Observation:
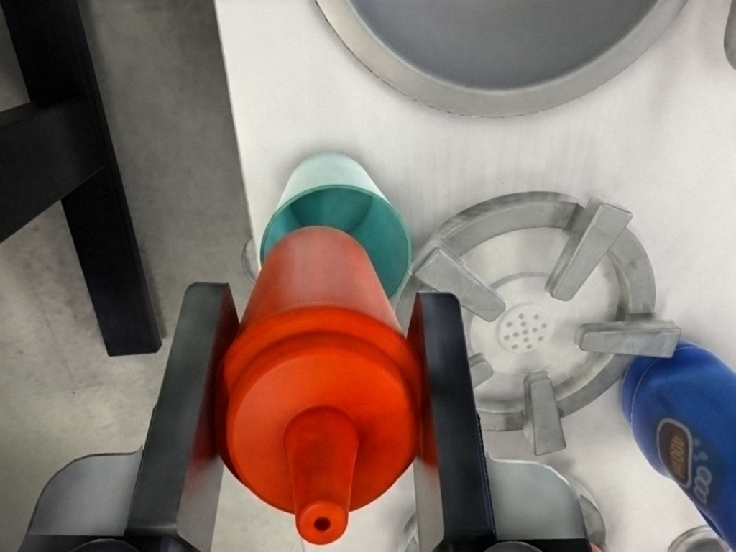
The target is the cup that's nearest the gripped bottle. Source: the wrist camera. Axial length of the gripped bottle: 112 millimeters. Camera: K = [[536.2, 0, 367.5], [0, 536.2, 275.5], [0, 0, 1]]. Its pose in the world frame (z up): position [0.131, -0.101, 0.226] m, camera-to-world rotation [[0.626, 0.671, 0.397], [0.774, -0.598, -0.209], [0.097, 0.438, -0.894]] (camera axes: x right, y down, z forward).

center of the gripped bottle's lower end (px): [317, 280]
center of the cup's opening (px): [336, 258]
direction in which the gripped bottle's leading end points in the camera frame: [-0.10, -0.24, 0.97]
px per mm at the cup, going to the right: 3.1
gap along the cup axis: 7.2 mm
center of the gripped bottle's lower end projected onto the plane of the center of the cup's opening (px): [317, 270]
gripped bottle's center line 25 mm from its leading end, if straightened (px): [319, 322]
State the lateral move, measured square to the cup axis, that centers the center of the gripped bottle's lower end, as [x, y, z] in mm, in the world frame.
[0.8, 7.5, 0.0]
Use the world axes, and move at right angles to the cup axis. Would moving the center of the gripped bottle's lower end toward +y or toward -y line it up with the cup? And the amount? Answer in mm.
7.5 mm +y
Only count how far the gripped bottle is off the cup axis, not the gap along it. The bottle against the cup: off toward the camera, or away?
away
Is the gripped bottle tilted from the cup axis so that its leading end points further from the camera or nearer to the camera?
further
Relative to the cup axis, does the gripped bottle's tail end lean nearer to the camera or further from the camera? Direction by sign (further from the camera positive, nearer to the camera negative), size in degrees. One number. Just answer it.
-12
